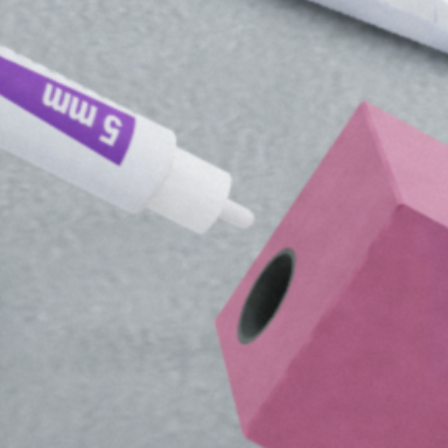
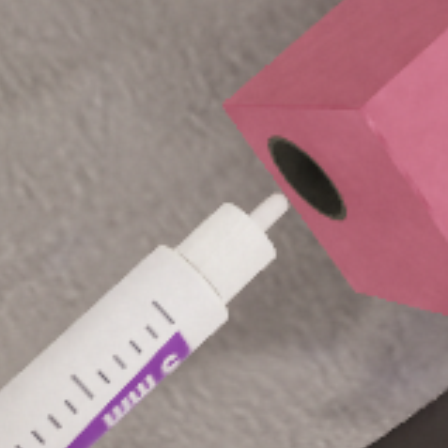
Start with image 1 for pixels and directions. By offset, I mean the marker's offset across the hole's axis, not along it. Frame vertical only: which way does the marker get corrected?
Toward the bottom
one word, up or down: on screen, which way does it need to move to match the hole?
down
